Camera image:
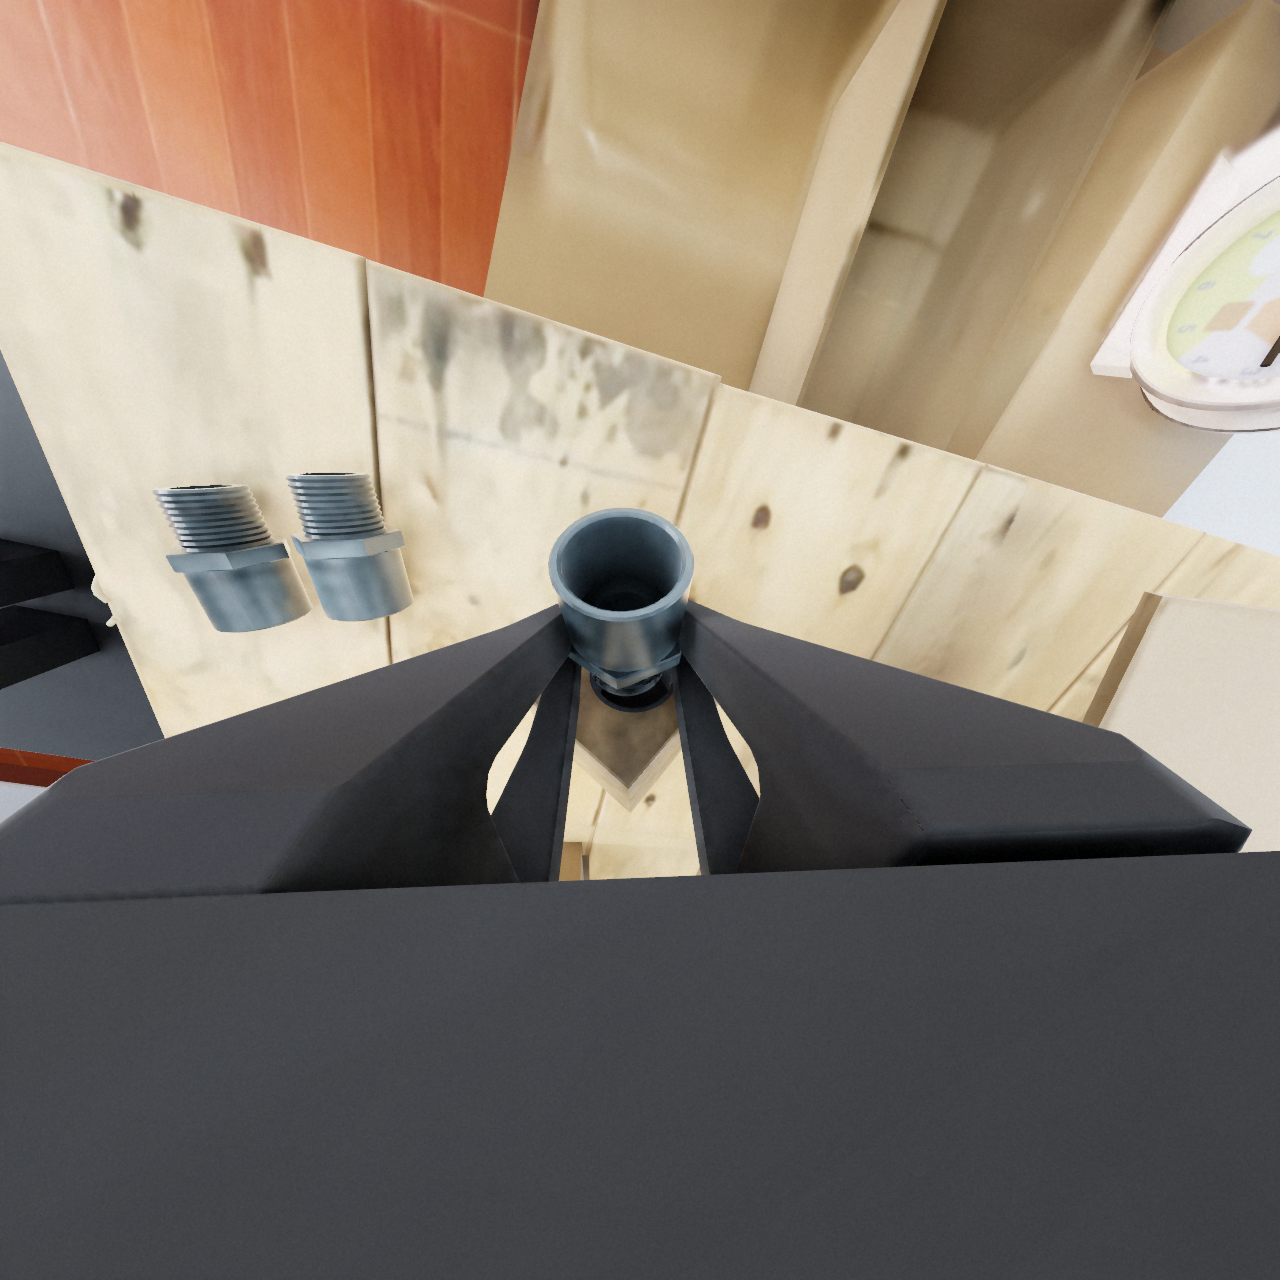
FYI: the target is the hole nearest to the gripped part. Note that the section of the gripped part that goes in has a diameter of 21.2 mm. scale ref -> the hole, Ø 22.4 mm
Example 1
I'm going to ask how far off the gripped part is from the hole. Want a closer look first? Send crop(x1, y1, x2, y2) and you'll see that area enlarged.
crop(480, 460, 840, 820)
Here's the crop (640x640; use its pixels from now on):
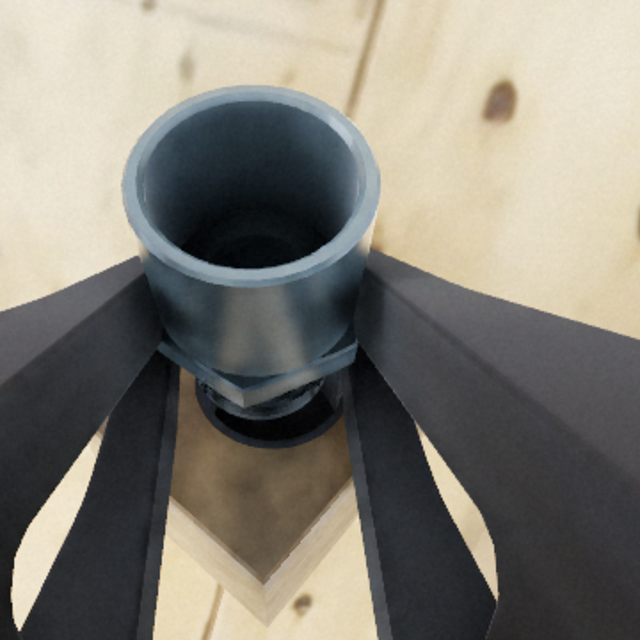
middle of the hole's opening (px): (273, 378)
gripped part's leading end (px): (261, 358)
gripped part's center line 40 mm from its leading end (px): (252, 188)
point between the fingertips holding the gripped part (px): (258, 286)
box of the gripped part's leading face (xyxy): [194, 300, 328, 421]
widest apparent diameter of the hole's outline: 140 px
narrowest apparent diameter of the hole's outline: 117 px
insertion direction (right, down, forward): [0.00, 0.62, 0.78]
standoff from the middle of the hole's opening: 5 mm
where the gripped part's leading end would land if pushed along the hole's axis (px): (262, 377)
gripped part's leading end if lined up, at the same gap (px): (273, 358)
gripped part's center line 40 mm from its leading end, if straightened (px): (251, 142)
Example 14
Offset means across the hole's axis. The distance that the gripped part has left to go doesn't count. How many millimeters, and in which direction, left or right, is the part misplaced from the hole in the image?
2 mm, left
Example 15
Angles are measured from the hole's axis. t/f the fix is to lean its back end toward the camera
false
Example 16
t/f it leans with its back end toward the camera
true
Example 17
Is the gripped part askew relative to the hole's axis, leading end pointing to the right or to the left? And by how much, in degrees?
0 deg
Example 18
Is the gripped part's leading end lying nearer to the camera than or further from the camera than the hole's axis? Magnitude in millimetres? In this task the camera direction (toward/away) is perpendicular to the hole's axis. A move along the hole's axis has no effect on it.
0 mm
